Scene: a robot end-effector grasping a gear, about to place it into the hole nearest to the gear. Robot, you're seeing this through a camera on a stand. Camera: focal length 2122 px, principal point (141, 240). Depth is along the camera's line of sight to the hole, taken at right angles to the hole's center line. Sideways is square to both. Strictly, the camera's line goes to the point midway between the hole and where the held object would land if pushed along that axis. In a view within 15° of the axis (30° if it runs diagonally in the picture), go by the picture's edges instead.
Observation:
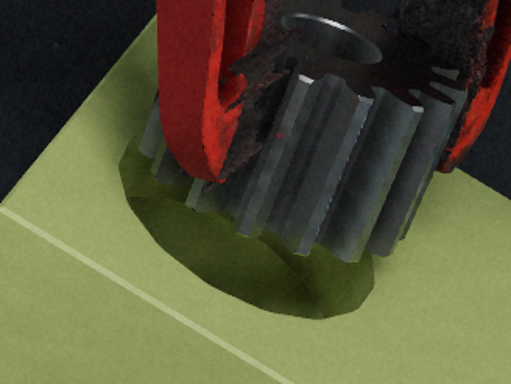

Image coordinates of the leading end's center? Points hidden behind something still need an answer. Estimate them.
(271, 188)
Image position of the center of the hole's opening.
(248, 218)
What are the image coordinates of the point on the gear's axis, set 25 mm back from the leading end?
(331, 39)
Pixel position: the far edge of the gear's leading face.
(299, 146)
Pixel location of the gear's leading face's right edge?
(402, 245)
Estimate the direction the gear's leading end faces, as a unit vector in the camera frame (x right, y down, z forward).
[-0.32, 0.85, 0.41]
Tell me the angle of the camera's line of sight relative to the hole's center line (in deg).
59°
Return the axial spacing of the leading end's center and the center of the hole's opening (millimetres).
6.6 mm
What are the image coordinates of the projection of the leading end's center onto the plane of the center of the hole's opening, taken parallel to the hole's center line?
(251, 220)
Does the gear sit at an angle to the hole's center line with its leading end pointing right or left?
right
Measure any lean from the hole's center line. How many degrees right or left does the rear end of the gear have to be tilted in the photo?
9° right.
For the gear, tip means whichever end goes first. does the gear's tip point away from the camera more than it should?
no
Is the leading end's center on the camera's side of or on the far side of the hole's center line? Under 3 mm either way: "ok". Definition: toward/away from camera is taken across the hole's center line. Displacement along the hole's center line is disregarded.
ok
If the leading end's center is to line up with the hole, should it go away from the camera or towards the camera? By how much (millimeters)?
away, 0.3 mm
